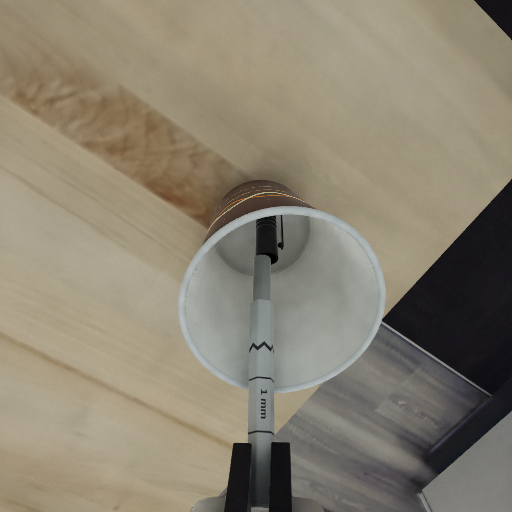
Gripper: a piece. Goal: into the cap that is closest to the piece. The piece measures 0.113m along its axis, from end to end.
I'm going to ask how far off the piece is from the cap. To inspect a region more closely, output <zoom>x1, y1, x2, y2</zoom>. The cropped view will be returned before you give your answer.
<zoom>210, 230, 310, 330</zoom>
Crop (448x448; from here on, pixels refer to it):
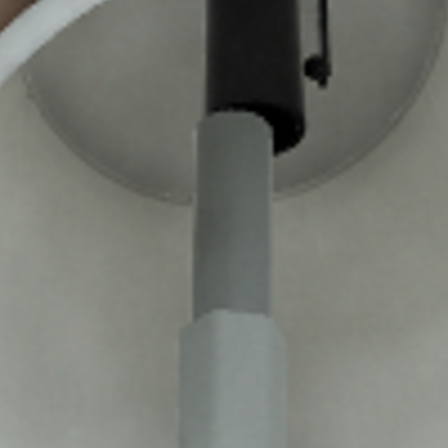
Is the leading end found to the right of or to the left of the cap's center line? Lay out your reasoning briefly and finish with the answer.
Leading end at (232, 132), cap at (254, 130)
Gap along the axis ≈ 2.4 mm
Pushed straight in, it lands at (232, 115)
Its miss has a component of 21.5 px to the left
Scale that way ≈ 8.5 px/mm
Offset = 21.5 / 8.5 = 2.5 mm
Final answer: left
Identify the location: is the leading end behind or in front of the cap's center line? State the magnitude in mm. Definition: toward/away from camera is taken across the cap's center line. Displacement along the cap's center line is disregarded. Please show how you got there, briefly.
Leading end at (232, 132), cap at (254, 130)
Gap along the axis ≈ 2.4 mm
Pushed straight in, it lands at (232, 115)
Its miss has a component of 14.9 px toward the viewer
Scale that way ≈ 4.87 px/mm
Offset = 14.9 / 4.87 = 3.1 mm
Final answer: 3.1 mm in front
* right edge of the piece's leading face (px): (271, 132)
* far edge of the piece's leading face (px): (233, 154)
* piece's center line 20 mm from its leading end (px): (232, 281)
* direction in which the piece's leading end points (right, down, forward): [0.01, -0.82, 0.58]
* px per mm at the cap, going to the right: 8.5
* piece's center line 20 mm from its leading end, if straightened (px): (234, 281)
